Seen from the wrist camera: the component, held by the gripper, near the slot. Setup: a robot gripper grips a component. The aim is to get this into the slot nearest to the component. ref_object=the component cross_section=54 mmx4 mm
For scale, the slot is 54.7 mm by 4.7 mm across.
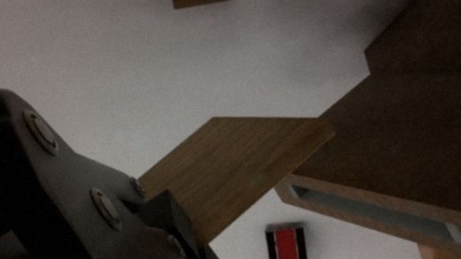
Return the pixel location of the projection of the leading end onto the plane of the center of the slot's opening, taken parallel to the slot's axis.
(273, 116)
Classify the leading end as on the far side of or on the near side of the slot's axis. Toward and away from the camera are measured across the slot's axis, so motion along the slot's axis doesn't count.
Far side
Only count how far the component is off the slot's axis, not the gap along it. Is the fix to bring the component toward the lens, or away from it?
Toward the lens, 2 mm.
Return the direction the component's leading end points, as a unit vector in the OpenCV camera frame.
[0.75, -0.62, 0.21]
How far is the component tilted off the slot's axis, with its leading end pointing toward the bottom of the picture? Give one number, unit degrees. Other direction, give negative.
-1
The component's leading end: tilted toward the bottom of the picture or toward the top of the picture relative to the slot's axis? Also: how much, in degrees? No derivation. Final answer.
Up, 1°
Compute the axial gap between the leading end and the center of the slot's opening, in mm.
2 mm
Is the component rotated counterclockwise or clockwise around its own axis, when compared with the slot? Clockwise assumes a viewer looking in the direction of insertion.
Counterclockwise
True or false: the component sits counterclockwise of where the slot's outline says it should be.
True.
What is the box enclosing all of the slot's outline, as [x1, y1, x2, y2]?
[290, 184, 455, 242]
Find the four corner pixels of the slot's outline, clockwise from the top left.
(290, 184), (444, 222), (455, 242), (299, 198)
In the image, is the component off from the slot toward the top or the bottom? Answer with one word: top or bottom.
top
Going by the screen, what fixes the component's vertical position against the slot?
Bring it lower
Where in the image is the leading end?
(265, 123)
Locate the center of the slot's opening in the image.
(359, 208)
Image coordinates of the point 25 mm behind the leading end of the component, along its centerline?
(183, 192)
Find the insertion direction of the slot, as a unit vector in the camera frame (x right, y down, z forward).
[0.77, -0.61, 0.21]
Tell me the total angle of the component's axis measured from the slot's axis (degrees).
1°
